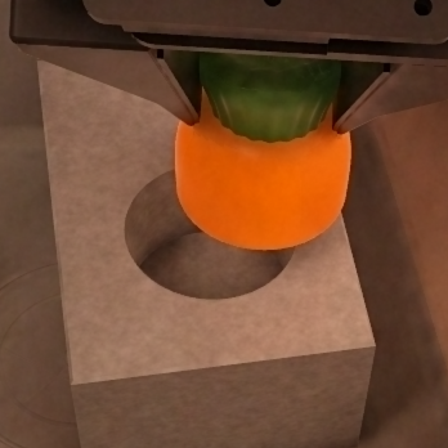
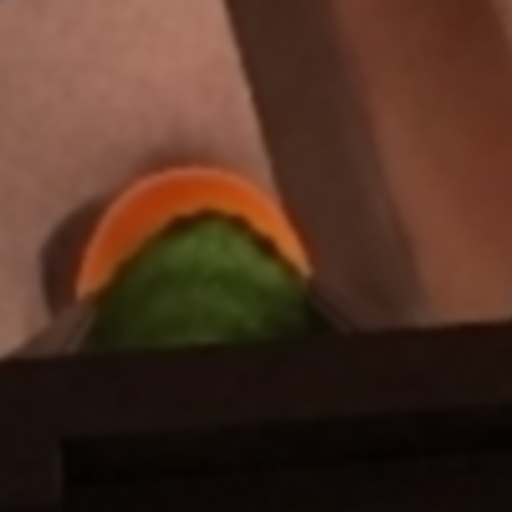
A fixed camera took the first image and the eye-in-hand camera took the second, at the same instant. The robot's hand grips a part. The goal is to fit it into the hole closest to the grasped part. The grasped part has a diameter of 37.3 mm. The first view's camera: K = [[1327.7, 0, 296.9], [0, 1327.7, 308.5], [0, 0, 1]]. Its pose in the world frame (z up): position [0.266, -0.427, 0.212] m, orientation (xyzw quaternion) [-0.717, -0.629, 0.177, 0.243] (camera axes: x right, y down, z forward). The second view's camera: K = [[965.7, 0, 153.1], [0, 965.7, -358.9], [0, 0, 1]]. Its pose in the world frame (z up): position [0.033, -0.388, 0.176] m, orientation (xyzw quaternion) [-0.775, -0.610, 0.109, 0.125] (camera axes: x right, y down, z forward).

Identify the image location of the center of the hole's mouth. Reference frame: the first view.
(211, 228)
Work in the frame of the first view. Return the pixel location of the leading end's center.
(261, 189)
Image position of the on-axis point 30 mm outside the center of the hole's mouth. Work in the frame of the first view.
(211, 136)
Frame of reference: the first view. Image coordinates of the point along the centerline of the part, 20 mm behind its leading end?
(264, 119)
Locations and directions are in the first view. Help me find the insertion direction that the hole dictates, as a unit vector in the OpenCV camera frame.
[-0.05, 0.57, 0.82]
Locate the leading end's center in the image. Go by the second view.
(194, 291)
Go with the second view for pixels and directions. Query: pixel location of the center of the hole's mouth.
(134, 314)
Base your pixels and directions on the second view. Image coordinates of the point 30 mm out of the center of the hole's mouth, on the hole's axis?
(127, 384)
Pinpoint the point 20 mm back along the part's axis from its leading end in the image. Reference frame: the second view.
(196, 318)
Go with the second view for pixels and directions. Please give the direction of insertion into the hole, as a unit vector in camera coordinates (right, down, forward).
[0.02, 0.33, 0.95]
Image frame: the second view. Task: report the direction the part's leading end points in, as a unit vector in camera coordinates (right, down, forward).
[0.02, 0.41, 0.91]
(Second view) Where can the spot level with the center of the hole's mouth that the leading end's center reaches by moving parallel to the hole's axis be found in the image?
(193, 276)
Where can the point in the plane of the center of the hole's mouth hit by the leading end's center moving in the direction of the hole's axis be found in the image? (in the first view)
(260, 213)
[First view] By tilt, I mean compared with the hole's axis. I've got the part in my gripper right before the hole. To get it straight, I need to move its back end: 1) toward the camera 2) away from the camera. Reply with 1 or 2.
1
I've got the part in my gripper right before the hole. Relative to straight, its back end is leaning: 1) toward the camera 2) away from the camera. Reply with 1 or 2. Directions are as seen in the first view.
2
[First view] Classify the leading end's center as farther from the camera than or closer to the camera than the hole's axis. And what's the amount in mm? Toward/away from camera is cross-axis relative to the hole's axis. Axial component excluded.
4.7 mm farther
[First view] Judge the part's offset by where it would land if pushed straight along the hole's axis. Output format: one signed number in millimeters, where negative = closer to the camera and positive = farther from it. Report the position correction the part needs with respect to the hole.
-4.7
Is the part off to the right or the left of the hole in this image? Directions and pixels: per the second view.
The right
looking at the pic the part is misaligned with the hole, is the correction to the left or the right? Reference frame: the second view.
to the left
